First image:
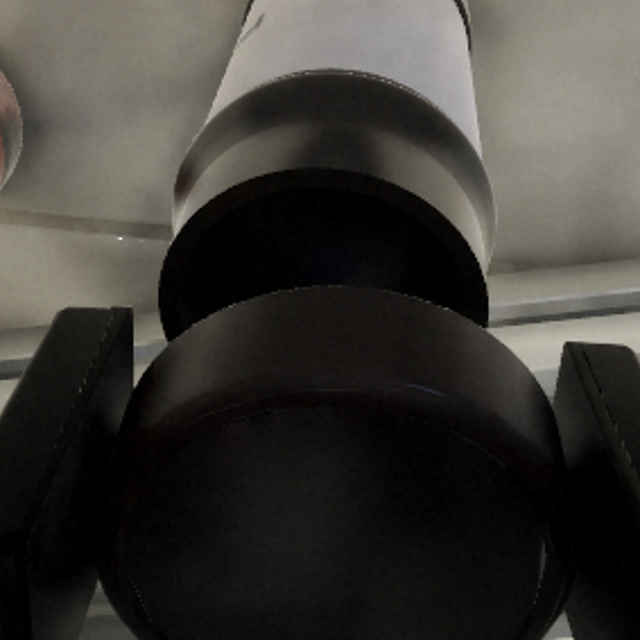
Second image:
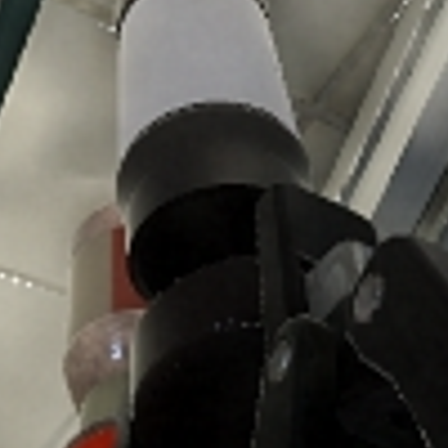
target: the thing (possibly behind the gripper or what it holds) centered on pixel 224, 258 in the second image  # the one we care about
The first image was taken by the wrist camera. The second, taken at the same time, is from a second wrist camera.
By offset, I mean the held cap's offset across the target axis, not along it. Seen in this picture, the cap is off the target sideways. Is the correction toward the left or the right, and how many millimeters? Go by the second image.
Toward the left, 3.4 mm
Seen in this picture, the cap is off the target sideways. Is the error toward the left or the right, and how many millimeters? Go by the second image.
Toward the right, 3.4 mm
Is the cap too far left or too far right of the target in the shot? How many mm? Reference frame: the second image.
Right, 3.4 mm
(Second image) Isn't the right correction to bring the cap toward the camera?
No
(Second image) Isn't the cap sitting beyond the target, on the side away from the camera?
No
